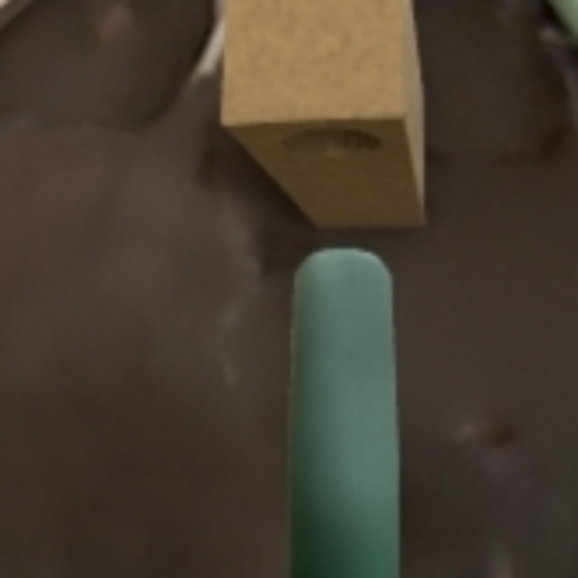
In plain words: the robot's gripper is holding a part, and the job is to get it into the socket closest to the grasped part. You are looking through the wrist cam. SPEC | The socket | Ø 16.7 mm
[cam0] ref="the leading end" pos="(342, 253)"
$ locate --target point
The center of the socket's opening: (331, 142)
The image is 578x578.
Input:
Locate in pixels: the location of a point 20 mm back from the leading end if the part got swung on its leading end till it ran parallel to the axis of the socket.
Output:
(341, 387)

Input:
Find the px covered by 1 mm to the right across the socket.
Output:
5.9

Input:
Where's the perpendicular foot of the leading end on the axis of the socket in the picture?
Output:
(330, 267)

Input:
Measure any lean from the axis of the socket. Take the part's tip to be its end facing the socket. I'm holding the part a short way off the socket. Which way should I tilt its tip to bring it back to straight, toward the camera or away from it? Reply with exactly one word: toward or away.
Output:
toward

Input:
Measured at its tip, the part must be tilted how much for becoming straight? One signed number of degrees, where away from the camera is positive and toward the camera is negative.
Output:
-8°

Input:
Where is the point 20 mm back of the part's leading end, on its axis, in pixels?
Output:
(342, 386)

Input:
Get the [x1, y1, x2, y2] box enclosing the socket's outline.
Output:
[281, 128, 381, 156]

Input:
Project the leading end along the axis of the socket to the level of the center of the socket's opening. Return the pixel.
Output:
(342, 113)

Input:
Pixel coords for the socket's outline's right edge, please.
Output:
(381, 143)

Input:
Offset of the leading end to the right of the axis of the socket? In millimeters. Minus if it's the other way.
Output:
2

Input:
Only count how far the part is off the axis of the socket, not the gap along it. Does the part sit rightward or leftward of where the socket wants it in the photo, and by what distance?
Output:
Rightward, 2 mm

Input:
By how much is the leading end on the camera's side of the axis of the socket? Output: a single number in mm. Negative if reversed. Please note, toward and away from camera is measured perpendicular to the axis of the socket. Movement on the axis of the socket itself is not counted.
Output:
16

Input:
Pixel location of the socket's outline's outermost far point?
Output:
(331, 156)

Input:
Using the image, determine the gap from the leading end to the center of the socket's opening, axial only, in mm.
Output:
22
